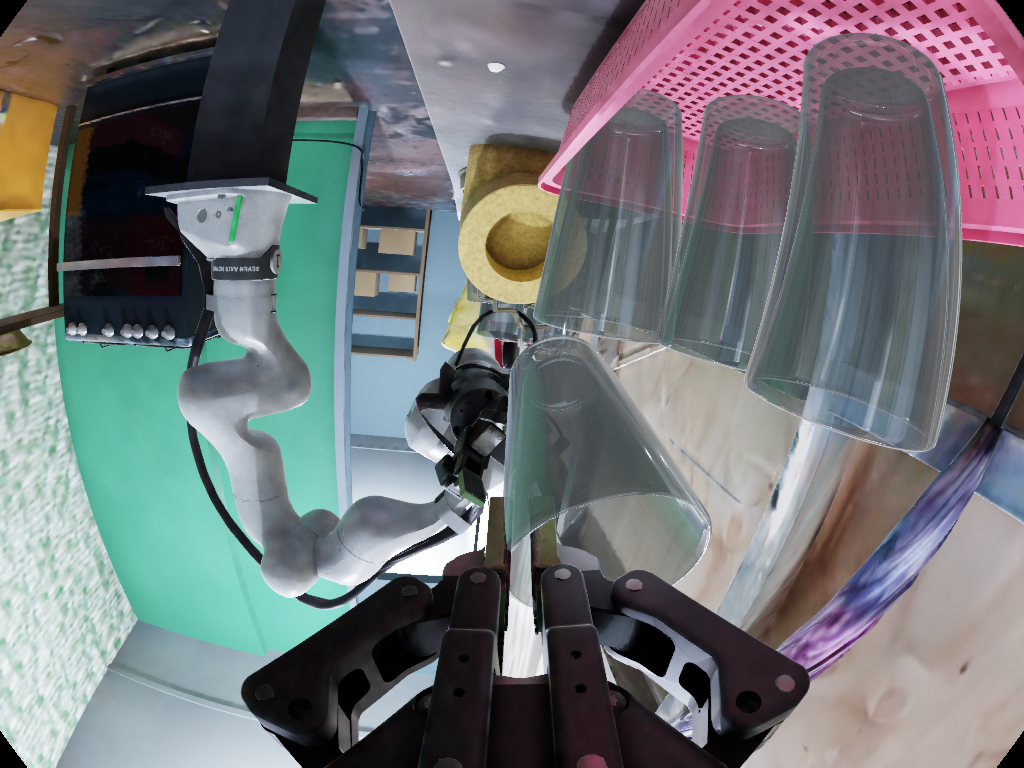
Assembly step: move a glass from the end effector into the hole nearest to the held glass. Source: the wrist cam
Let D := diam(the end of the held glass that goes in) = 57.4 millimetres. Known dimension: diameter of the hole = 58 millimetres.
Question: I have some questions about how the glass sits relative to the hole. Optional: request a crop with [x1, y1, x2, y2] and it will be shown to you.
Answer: [260, 60, 860, 660]
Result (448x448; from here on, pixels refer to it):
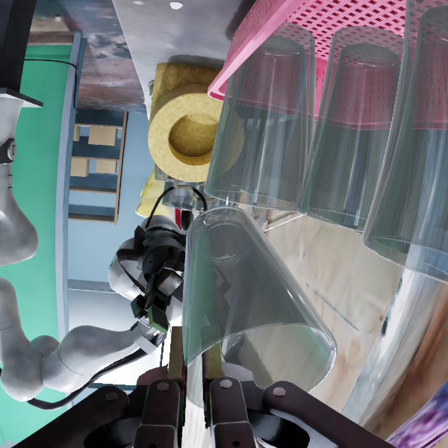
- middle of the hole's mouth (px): (197, 139)
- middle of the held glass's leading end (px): (222, 237)
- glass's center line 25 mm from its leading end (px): (228, 256)
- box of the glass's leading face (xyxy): [186, 204, 257, 266]
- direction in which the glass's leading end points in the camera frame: [-0.06, -0.53, 0.84]
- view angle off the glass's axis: 33°
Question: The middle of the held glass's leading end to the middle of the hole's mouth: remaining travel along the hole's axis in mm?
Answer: Can't tell exactly from this far: probably 115 to 148 mm. A closer look would help.
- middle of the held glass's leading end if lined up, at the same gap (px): (217, 203)
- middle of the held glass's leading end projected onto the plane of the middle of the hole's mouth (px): (201, 165)
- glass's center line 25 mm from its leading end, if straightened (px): (228, 259)
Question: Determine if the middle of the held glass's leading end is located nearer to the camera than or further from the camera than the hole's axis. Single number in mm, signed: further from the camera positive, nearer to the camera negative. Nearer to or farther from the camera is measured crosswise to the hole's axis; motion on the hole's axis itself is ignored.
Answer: 29.9
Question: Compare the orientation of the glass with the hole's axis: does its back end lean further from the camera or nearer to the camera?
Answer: nearer
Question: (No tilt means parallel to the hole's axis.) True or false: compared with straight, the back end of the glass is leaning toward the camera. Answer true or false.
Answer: true
